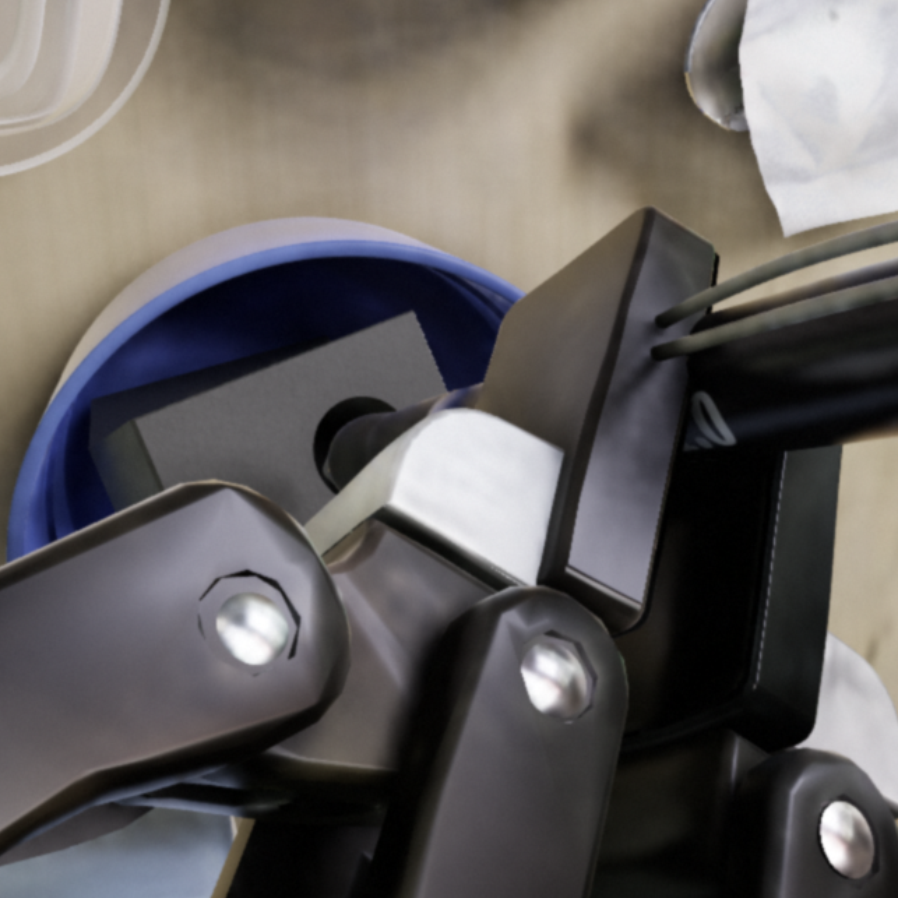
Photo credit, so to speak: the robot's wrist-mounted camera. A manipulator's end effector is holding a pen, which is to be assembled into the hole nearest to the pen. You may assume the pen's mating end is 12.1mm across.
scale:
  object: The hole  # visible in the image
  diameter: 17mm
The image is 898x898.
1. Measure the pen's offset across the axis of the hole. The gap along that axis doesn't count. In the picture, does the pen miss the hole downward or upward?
It misses downward in the picture.
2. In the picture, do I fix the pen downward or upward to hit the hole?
Fix it upward in the picture.
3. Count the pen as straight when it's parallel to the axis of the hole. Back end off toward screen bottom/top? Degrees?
Toward screen bottom, 2°
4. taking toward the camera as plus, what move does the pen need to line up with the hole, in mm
-10 mm
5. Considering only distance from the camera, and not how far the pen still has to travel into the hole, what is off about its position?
It is too close to the camera
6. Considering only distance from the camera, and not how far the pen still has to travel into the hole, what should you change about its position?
Move it farther from the camera
